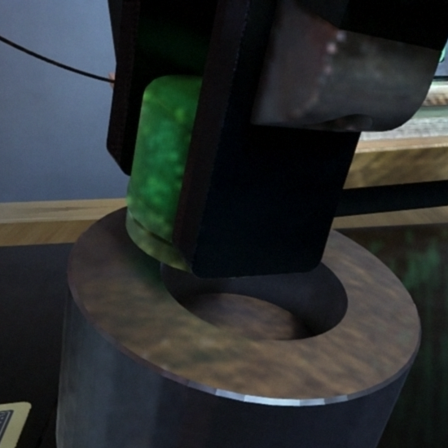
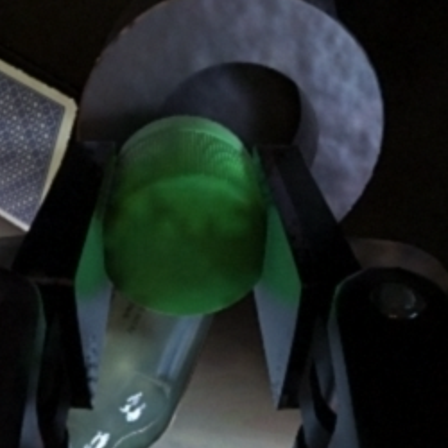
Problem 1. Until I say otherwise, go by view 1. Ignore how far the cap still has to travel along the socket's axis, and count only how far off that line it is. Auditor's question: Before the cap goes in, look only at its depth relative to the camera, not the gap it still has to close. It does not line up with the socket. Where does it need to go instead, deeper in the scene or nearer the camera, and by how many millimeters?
Nearer the camera, 5.0 mm
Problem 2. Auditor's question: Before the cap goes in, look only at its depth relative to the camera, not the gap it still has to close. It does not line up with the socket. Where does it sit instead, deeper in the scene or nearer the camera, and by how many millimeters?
Deeper in the scene, 5.0 mm
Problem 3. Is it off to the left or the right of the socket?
left
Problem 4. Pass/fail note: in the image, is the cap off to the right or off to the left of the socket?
Off to the left
